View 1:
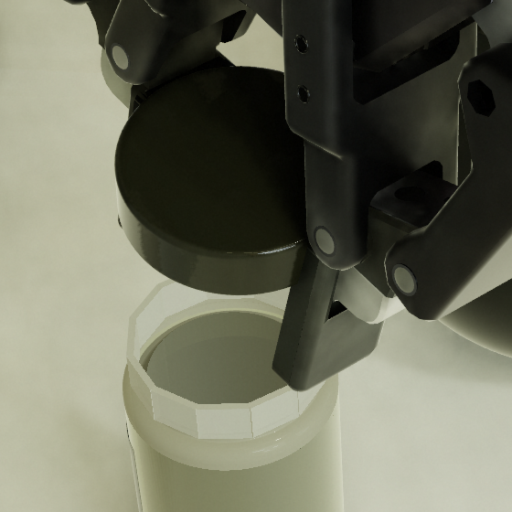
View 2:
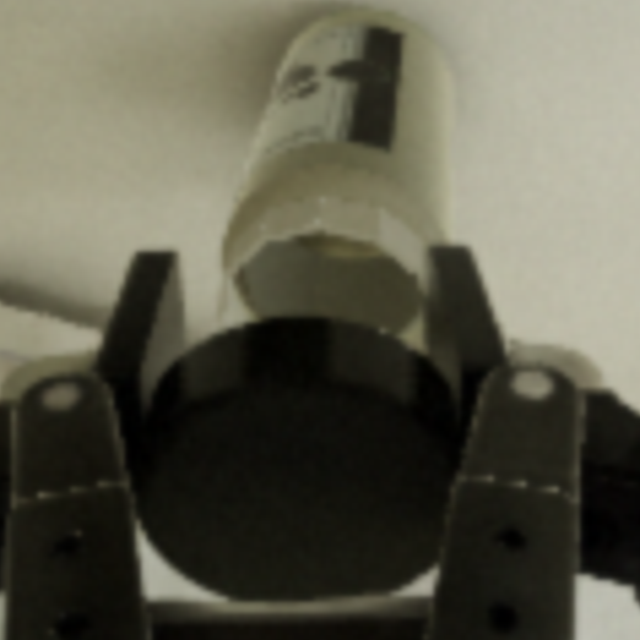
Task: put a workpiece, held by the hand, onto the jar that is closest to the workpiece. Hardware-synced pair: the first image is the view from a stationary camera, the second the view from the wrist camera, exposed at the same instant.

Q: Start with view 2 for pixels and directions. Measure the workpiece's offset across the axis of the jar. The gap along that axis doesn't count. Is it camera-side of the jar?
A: Yes.
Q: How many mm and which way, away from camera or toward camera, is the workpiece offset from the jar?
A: 6 mm toward the camera.
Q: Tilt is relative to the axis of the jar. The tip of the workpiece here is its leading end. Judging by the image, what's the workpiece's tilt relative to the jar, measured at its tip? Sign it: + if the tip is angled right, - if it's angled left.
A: -7°
